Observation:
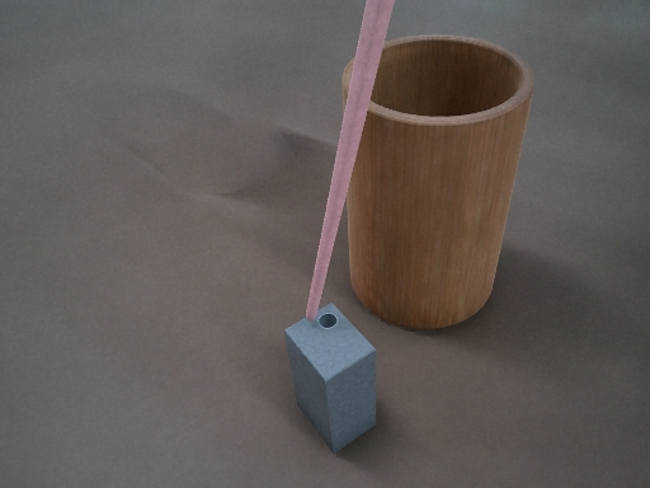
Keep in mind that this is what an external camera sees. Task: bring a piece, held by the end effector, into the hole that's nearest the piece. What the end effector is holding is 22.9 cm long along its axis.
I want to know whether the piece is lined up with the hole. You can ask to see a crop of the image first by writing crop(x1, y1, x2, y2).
crop(260, 230, 390, 360)
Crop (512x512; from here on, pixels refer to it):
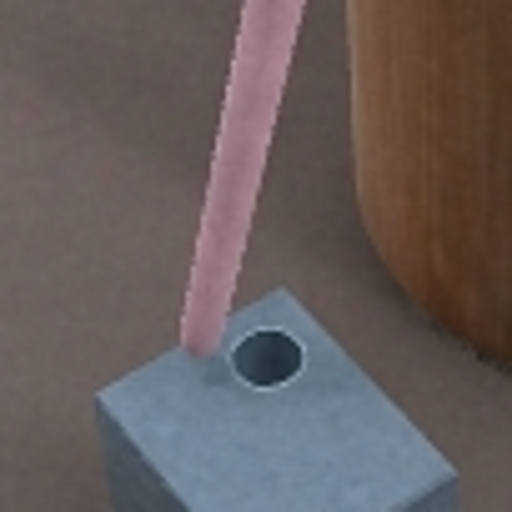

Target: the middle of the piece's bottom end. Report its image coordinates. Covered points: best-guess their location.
(196, 353)

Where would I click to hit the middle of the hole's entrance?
(267, 358)

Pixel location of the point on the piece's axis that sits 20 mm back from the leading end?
(229, 203)

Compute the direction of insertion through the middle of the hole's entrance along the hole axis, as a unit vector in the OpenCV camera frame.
[0.06, 0.72, 0.69]

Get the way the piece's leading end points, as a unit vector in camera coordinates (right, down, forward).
[-0.18, 0.81, 0.55]

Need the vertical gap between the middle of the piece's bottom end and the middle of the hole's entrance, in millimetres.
3.0 mm

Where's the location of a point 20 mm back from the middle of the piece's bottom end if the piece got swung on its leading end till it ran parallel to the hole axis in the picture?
(180, 223)

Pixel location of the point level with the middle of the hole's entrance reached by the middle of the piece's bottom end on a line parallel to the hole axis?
(199, 371)

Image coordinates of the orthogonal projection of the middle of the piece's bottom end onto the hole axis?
(265, 339)

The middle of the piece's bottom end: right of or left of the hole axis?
Left

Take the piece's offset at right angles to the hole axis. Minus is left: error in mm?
-7.3 mm

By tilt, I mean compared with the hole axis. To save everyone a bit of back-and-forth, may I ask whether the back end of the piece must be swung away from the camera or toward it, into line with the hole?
Toward

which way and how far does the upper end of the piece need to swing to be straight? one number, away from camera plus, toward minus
-8.0°

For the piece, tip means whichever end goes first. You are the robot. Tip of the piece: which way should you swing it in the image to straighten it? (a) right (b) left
a

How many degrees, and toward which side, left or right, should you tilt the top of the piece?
14.6 degrees, left

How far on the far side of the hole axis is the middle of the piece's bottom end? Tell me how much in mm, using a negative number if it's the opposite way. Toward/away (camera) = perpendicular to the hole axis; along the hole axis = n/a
-0.8
